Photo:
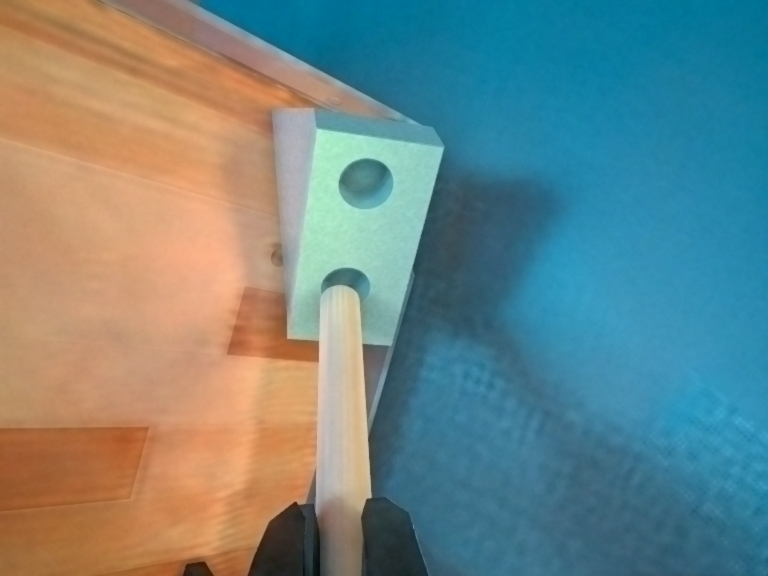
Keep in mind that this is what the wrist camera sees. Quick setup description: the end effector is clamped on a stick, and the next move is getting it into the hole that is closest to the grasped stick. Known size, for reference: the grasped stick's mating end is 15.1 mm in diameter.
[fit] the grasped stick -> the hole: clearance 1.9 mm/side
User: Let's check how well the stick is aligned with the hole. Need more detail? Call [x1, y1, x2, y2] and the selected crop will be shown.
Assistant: [220, 240, 400, 420]
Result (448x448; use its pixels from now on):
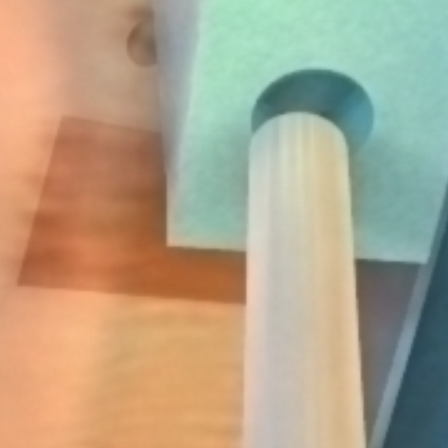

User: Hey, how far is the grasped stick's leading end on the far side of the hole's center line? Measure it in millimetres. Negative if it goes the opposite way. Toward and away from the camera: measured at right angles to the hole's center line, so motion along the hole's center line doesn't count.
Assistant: +3.7

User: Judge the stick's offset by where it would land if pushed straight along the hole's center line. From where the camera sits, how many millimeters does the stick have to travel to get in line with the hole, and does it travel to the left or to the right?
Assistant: 2.8 mm, to the right

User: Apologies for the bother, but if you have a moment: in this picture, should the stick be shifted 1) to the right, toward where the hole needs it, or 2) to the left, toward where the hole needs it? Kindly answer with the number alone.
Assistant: 1

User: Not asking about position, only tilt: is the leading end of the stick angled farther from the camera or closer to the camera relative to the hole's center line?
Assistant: closer

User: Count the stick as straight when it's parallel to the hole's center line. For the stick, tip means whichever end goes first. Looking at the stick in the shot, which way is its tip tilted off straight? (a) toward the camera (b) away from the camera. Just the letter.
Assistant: a

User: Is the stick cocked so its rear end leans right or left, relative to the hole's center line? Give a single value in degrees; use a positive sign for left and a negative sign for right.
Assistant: +5
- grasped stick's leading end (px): (298, 149)
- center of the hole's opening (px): (312, 120)
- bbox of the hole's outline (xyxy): [251, 68, 373, 169]
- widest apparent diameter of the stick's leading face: 97 px
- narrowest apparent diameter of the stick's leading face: 74 px
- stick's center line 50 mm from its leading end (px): (298, 399)
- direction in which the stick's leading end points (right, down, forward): [-0.06, -0.62, 0.78]
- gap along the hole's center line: 1.8 mm
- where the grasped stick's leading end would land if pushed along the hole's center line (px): (297, 142)
